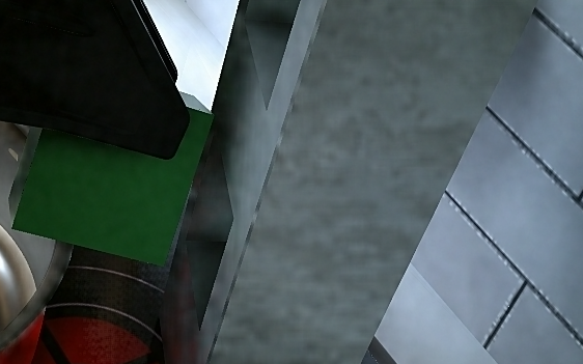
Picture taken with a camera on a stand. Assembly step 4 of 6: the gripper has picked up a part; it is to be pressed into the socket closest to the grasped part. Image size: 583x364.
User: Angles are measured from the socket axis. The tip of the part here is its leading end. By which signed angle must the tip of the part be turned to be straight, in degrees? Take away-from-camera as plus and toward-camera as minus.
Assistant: -3°

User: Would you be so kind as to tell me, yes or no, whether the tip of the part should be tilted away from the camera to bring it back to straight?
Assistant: No

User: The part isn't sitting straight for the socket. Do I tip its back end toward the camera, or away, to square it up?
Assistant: Away

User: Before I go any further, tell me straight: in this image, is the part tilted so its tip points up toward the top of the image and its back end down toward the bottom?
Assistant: No

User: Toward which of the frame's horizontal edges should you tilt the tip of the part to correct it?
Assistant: Toward the top edge

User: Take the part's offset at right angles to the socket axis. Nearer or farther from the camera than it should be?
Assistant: nearer

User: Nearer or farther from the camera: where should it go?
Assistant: farther

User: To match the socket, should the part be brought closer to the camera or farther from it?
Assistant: Farther

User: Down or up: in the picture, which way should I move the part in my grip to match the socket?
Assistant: down

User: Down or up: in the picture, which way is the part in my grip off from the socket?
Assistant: up

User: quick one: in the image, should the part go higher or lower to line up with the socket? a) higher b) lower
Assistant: b
